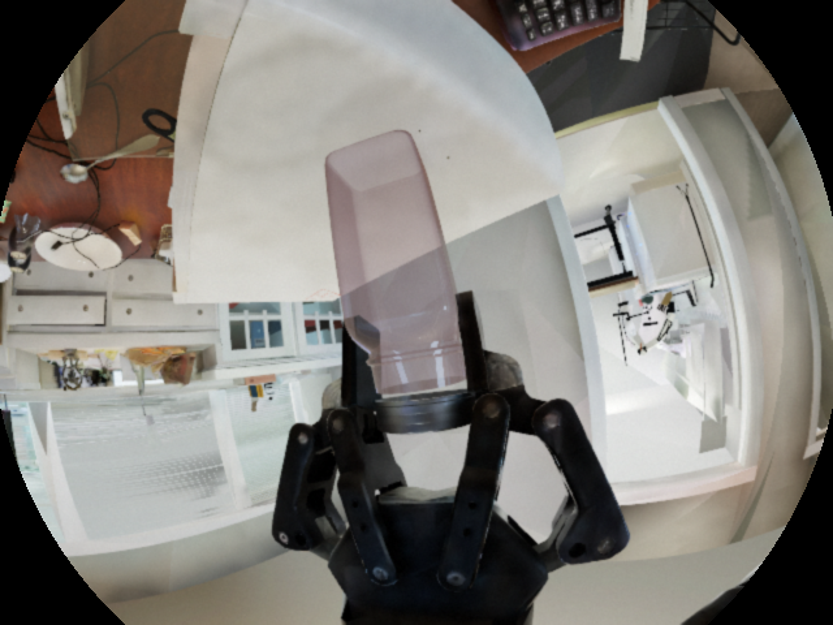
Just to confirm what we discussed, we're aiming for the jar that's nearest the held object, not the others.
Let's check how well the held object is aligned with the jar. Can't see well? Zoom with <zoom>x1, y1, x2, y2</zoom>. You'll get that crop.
<zoom>350, 290, 530, 470</zoom>
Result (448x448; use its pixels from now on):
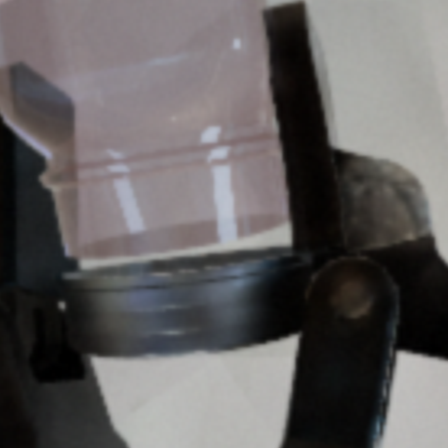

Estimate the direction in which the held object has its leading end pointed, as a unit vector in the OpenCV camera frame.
[-0.12, -0.97, 0.22]

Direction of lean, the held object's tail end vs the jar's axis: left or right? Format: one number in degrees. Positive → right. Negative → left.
-3

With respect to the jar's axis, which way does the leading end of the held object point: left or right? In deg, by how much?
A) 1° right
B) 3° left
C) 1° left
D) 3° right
D

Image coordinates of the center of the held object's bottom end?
(186, 261)

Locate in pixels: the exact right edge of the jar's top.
(294, 215)

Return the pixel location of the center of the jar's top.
(180, 235)

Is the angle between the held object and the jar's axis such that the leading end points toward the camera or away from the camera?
away

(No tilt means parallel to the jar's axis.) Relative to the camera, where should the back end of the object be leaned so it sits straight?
Away from the camera

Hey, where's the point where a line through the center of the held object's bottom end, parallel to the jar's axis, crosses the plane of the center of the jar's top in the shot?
(181, 234)

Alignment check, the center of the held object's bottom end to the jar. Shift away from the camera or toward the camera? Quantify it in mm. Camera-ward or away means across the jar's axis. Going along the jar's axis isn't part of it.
Hard to tell from this view: probably between 10.0 mm toward and 10.0 mm away. I'd look again from closer, or from another side.
